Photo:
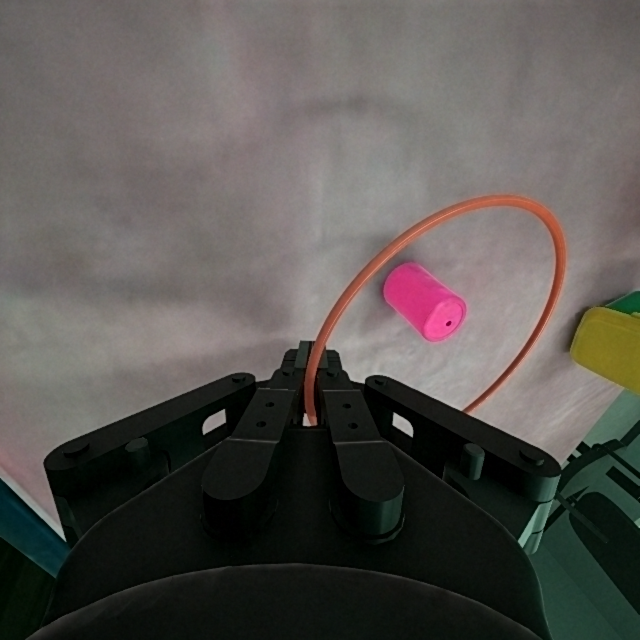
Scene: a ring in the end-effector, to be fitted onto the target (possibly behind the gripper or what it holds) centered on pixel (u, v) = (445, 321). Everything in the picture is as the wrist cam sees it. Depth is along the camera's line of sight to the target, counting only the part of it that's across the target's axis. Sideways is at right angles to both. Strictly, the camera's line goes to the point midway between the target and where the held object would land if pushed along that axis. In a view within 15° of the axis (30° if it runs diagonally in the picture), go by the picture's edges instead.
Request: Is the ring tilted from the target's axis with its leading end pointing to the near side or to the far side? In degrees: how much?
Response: Near side, 3 degrees

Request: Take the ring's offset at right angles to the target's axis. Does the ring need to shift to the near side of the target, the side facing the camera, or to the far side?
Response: far

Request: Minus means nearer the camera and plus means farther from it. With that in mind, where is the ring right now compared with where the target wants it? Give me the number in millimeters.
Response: -2.8 mm

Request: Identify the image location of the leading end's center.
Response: [441, 351]

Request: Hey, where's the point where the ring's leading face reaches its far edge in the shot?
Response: [490, 388]

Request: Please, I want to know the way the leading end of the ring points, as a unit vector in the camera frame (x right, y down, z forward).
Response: [-0.37, -0.51, 0.78]

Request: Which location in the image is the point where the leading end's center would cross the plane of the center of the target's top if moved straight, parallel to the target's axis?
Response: [425, 337]

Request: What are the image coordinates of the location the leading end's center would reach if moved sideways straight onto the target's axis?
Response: [463, 334]
